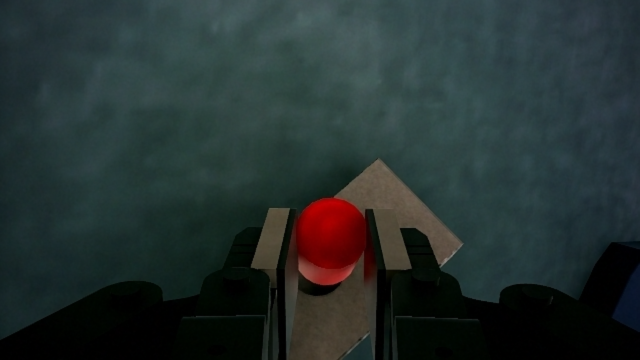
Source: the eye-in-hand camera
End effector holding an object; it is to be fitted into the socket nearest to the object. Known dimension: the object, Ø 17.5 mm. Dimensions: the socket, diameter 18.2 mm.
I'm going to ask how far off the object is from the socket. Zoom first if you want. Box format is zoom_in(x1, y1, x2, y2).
zoom_in(270, 220, 400, 350)
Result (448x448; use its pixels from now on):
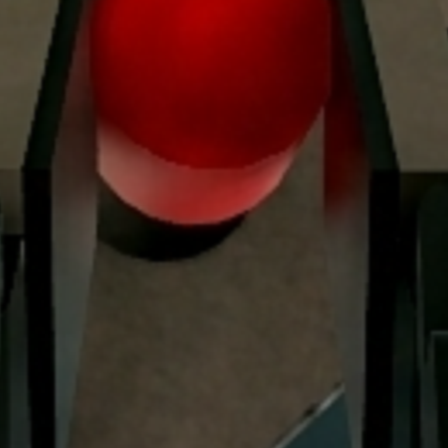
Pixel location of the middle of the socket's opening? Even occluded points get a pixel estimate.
x=162, y=162
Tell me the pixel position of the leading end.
x=190, y=119
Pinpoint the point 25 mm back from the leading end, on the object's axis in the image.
x=210, y=52
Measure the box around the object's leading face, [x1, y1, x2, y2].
[83, 14, 298, 227]
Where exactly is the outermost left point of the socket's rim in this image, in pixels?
x=63, y=162
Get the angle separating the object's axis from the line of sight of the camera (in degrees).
11°
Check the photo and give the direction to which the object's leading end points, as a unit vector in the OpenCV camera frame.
[-0.05, 0.30, 0.95]
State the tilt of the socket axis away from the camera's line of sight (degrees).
11°
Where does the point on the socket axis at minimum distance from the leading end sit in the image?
x=156, y=108
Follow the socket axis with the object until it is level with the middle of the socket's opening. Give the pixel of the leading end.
x=192, y=172
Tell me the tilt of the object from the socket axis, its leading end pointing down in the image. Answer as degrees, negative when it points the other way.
-1
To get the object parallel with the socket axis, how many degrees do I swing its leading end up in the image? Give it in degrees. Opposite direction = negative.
-1
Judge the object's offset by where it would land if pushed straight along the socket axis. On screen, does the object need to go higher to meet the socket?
Yes
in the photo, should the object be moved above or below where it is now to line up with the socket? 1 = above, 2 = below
1
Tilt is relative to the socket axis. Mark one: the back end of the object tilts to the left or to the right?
right
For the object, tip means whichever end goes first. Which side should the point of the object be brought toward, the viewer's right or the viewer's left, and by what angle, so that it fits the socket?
The viewer's right, 4°
